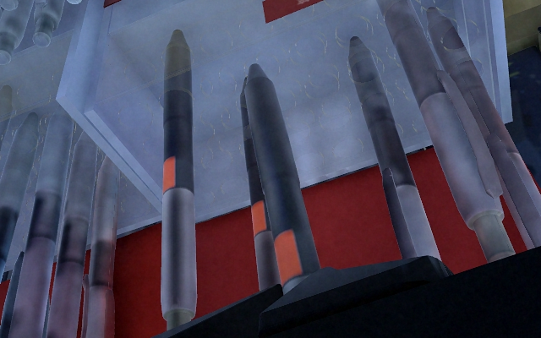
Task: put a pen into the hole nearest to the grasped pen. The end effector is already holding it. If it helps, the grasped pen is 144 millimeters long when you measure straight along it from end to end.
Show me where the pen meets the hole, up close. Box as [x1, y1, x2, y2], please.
[180, 0, 320, 140]
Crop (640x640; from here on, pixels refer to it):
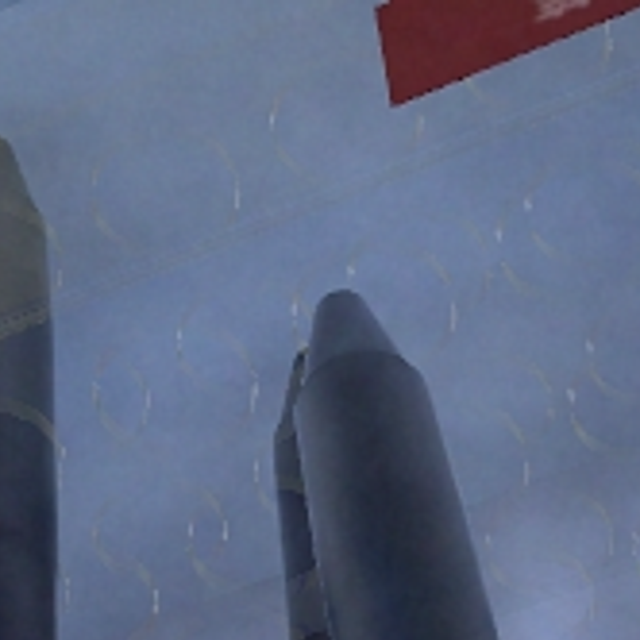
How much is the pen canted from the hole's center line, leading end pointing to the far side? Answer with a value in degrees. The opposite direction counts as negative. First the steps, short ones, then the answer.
If it were straight, the pen would be seen about 35° from end-on
It's seen about 35° from end-on
Its back end leans 35 - 35 = 0°
=> 0
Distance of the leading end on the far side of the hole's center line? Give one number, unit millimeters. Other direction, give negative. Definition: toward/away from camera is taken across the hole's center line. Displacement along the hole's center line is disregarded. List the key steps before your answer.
Leading end at [339, 303], hole at [375, 319]
Gap along the axis ≈ 3.7 mm
Pushed straight in, it lands at [336, 275]
Its miss has a component of 48.6 px to the near side
Scale that way ≈ 10.7 px/mm
Offset = 48.6 / 10.7 = 4.5 mm
=> -4.5
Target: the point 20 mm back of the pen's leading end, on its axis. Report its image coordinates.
[375, 465]
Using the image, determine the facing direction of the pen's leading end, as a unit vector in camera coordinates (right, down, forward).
[-0.15, -0.70, 0.70]
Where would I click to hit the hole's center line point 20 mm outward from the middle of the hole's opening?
[397, 479]
